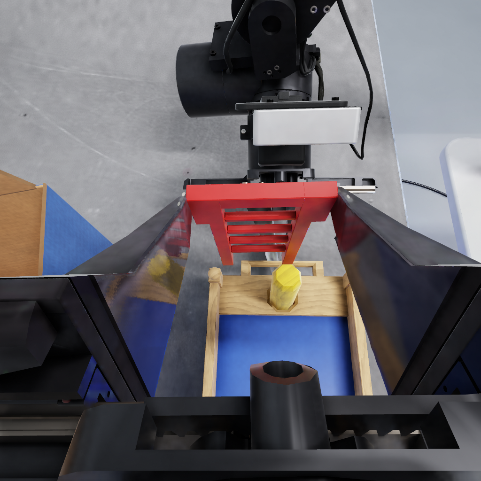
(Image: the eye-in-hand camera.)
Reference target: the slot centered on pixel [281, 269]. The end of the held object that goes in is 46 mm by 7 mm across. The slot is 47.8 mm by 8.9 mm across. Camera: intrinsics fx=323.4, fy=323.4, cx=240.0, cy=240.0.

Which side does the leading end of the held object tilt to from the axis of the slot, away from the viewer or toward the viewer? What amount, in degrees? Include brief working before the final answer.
Leading end at (257, 261)
50 mm back along its center line: (258, 236)
If it were straight, that would be at (256, 230)
The difference has a component of 5.3 px toward the viewer
At about 1.72 px/mm, that's 5.3 / 1.72 = 3.1 mm
Its tail end leans asin(3.1 / 50) = 4° that way, so its leading end points away from the viewer
Answer: Away, 4°

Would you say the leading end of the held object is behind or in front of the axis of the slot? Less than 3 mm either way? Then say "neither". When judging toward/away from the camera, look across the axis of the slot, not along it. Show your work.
Leading end at (257, 261), slot at (281, 269)
Gap along the axis ≈ 27.4 mm
Pushed straight in, it lands at (257, 273)
Its miss has a component of 6.4 px toward the viewer
Scale that way ≈ 1.27 px/mm
Offset = 6.4 / 1.27 = 5.0 mm
Answer: In front

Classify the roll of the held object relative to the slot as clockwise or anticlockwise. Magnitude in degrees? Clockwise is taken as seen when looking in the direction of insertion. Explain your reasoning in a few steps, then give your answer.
Across its leading end, its midline runs from (225, 262) to (289, 261)
Matched to the slot, that would run from (225, 261) to (289, 262)
So it's rolled about 2° anticlockwise
Answer: Anticlockwise, 2°

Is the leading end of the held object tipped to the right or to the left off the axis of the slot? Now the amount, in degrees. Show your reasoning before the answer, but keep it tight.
Leading end at (257, 261)
50 mm back along its center line: (258, 236)
If it were straight, that would be at (256, 230)
The difference has a component of 3.0 px to the right
At about 1.88 px/mm, that's 3.0 / 1.88 = 1.6 mm
Its tail end leans asin(1.6 / 50) = 2° that way, so its leading end points to the left
Answer: Left, 2°
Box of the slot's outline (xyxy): [248, 262, 315, 276]
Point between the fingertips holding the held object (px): (261, 204)
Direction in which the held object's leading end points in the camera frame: [0.03, 0.33, 0.94]
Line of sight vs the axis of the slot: 18°
